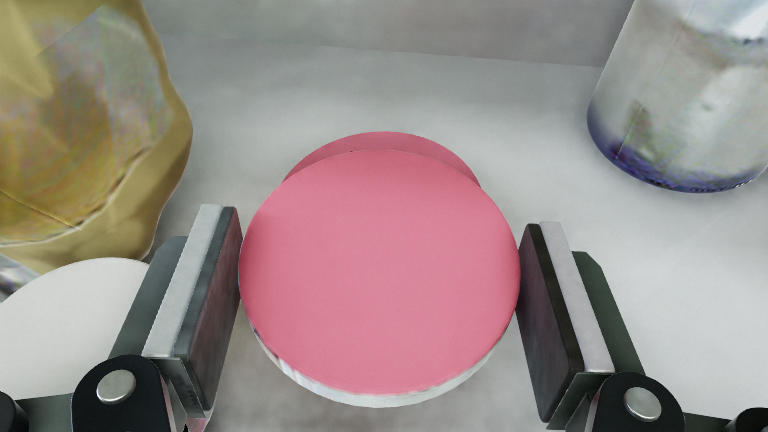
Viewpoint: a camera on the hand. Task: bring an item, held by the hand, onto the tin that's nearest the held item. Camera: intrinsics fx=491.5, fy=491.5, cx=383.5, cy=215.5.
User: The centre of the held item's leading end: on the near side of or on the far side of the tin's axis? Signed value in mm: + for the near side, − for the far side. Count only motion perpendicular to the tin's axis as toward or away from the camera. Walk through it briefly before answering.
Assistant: Leading end at x=379, y=268, tin at x=376, y=206
Gap along the axis ≈ 13.9 mm
Pushed straight on, it lands at x=383, y=294
Its miss has a component of 88.1 px to the near side
Scale that way ≈ 2.94 px/mm
Offset = 88.1 / 2.94 = 30.0 mm
=> 30.0
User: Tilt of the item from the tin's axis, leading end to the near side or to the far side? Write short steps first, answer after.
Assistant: If it were straight, the item would be seen about 31° from end-on
It's seen about 29° from end-on
Its back end leans 31 - 29 = 2° to the near side, so its leading end points to the far side
=> far side
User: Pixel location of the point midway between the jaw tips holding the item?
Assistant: x=380, y=230
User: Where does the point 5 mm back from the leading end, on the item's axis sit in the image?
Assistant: x=380, y=257
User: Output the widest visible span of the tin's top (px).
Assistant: 218
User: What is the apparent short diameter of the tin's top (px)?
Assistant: 172
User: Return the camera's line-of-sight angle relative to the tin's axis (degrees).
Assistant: 38
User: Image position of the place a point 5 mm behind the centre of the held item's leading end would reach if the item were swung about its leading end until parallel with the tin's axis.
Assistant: x=378, y=257
